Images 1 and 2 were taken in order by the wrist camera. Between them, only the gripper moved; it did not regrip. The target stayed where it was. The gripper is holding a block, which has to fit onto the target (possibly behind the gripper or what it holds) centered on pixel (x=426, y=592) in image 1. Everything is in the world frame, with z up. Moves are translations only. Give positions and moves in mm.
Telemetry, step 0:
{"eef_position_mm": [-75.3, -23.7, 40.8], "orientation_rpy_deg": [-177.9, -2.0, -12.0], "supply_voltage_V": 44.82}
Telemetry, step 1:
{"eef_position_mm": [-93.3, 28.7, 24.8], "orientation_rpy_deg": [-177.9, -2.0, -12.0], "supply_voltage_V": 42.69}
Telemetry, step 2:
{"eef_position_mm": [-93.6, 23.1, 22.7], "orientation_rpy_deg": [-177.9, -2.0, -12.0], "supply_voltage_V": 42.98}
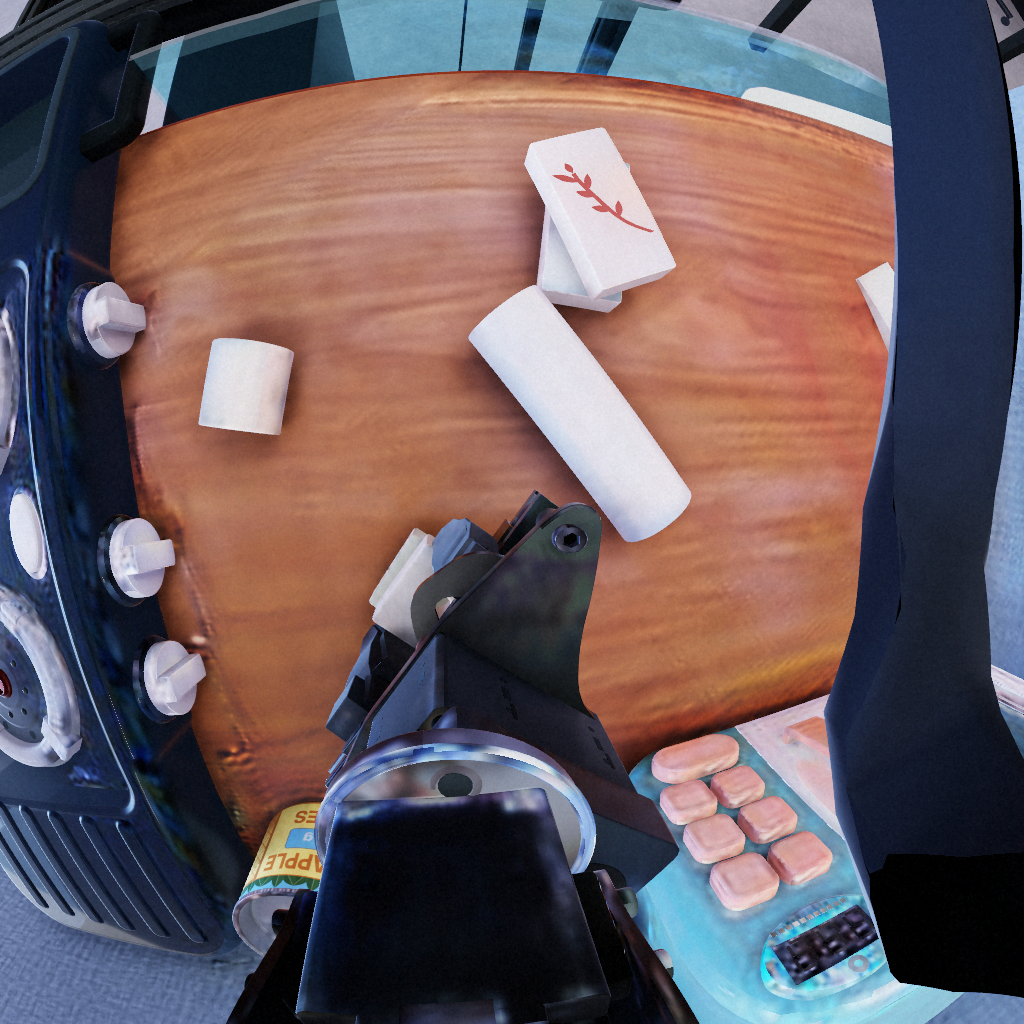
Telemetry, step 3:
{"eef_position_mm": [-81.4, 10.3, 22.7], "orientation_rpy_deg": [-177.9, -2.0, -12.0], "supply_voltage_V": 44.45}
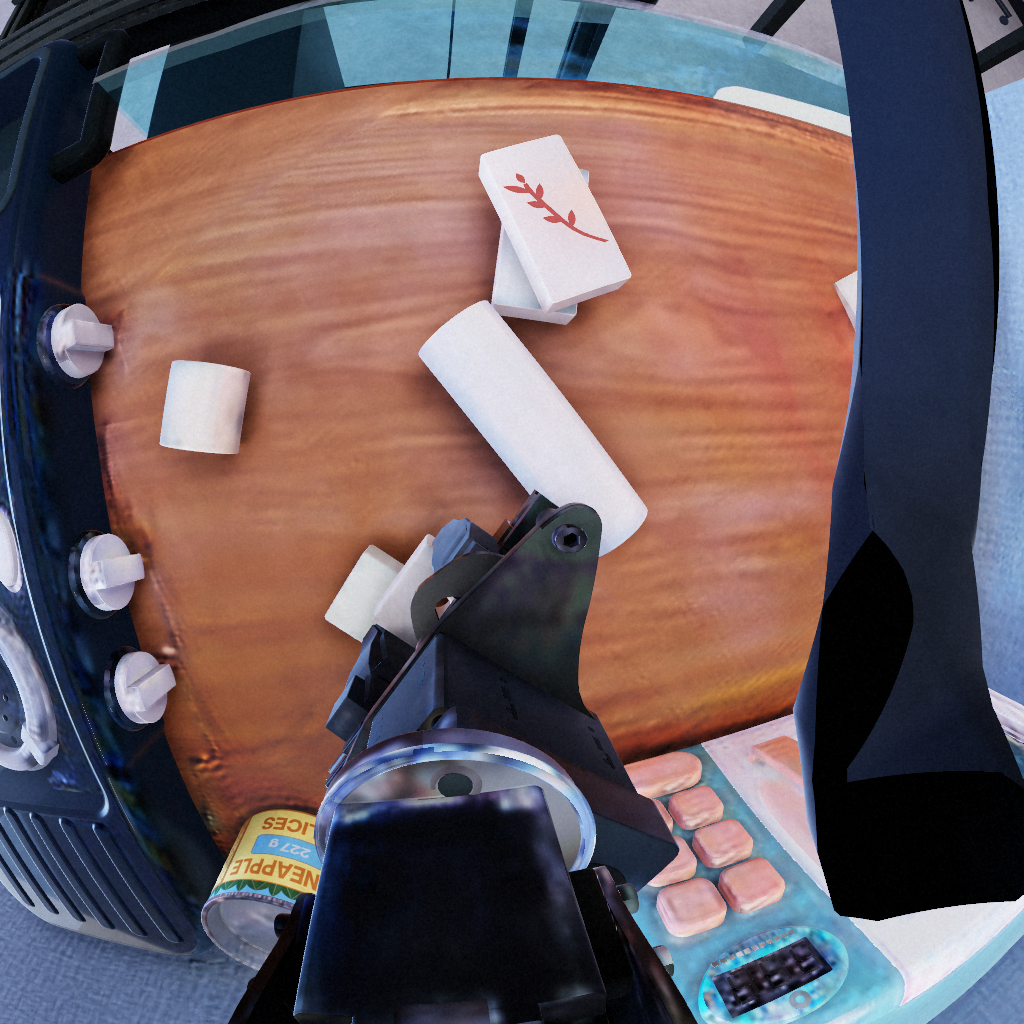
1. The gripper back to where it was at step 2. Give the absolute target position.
[-93.6, 23.1, 22.7]

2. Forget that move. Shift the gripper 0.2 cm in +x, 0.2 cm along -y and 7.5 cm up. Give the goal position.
[-79.4, 8.3, 97.7]
